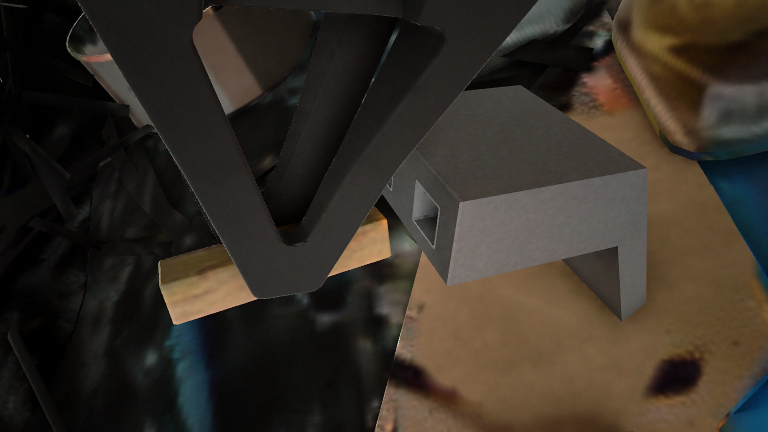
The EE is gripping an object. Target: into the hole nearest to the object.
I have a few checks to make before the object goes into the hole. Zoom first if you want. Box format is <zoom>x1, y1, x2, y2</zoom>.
<zoom>320, 160, 460, 300</zoom>
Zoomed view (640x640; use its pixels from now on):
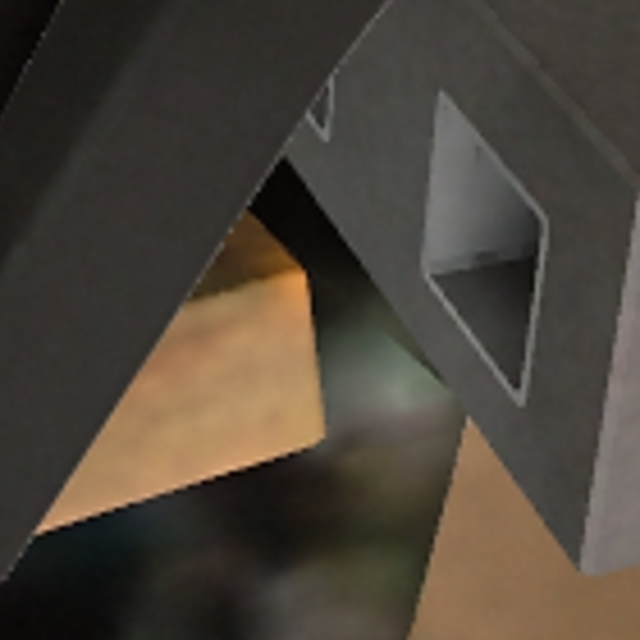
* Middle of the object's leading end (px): x=279, y=312
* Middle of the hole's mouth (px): x=481, y=247
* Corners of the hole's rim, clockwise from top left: x=442, y=100, x=543, y=222, x=519, y=398, x=425, y=270
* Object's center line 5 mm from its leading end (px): x=187, y=339
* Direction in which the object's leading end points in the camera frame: [0.92, -0.27, 0.28]
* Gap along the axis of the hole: 11.2 mm
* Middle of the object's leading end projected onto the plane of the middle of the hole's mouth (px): x=479, y=274

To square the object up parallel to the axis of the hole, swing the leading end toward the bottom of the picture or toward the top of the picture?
Down

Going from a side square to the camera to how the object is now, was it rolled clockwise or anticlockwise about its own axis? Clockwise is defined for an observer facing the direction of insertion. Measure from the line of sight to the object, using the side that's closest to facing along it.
Clockwise

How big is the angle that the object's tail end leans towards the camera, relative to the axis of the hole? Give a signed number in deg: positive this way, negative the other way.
-2.7

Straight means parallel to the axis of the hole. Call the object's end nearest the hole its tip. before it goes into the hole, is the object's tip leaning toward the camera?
yes

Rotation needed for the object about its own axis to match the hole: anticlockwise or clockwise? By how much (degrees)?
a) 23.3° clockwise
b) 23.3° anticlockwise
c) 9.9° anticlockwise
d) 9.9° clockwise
d
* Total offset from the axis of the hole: 1.6 mm
